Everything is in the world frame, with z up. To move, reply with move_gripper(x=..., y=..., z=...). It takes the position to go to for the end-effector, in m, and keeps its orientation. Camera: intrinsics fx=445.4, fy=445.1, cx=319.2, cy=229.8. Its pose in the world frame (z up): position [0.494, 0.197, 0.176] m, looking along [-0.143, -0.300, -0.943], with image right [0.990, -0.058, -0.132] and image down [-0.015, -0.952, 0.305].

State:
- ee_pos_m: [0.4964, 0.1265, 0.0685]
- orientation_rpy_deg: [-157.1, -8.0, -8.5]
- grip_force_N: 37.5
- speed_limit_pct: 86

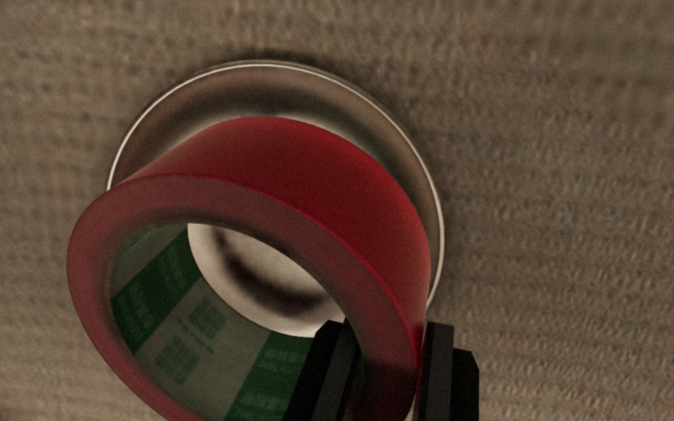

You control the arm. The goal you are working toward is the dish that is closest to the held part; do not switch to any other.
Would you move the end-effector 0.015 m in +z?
move_gripper(x=0.4964, y=0.1265, z=0.0835)
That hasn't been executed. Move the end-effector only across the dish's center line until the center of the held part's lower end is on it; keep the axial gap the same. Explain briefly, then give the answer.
Now at [0.4964, 0.1265, 0.0685]
Move by [-0.0110, -0.0025, 0.0000]
x: 0.4964 - 0.0110 = 0.4854
y: 0.1265 - 0.0025 = 0.1240
z: 0.0685 + 0.0000 = 0.0685
=> move_gripper(x=0.4854, y=0.1240, z=0.0685)
